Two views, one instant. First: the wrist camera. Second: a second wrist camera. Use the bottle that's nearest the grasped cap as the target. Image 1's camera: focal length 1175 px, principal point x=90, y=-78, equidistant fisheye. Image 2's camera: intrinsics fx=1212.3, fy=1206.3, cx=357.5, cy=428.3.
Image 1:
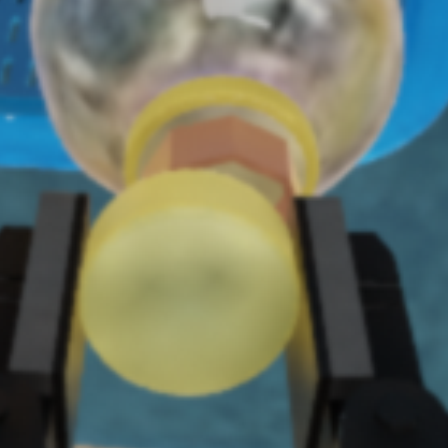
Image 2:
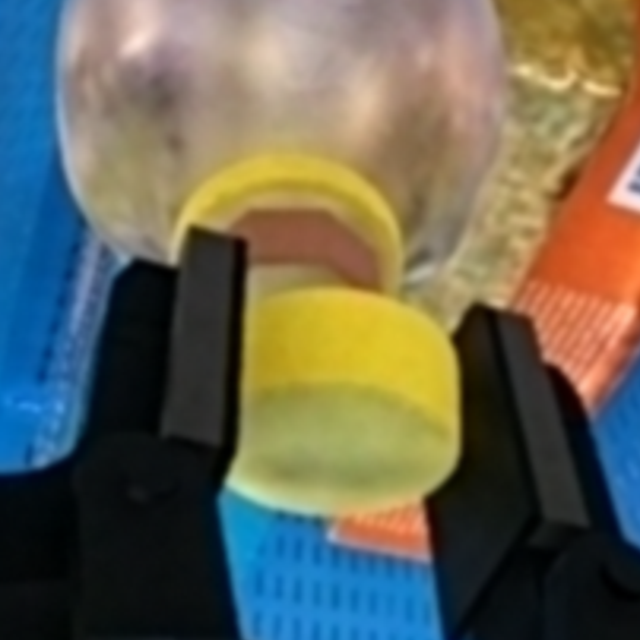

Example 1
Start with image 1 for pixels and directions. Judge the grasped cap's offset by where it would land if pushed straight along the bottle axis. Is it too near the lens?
No

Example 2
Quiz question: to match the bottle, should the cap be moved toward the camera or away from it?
Toward it

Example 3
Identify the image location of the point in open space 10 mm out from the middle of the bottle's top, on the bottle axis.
x=223, y=264

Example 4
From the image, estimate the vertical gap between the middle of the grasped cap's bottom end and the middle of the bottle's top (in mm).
6.7 mm

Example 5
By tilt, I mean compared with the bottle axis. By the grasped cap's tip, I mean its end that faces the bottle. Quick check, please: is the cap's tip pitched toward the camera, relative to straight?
No

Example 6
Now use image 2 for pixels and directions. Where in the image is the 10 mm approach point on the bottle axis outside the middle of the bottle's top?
x=291, y=384

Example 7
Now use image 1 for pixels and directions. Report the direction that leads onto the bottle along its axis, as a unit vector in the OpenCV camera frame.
[0.08, -0.41, 0.91]

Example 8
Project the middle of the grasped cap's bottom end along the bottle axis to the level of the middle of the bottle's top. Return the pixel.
x=189, y=231

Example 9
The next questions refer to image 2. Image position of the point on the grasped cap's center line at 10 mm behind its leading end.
x=330, y=431

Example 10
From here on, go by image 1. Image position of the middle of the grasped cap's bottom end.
x=189, y=260

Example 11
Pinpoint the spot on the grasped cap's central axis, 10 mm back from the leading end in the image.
x=189, y=294

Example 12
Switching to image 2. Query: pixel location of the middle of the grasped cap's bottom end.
x=333, y=360

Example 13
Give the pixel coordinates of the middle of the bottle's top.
x=289, y=330

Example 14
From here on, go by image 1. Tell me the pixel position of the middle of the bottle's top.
x=222, y=220

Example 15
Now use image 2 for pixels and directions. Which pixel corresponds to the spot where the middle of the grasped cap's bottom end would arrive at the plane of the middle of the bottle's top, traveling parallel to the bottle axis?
x=331, y=325

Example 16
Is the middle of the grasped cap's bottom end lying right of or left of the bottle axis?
Right

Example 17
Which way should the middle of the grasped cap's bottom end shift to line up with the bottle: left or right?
Left

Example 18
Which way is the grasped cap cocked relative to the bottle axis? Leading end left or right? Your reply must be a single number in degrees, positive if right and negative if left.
5

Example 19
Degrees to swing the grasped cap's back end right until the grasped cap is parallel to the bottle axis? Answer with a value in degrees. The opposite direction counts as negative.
5
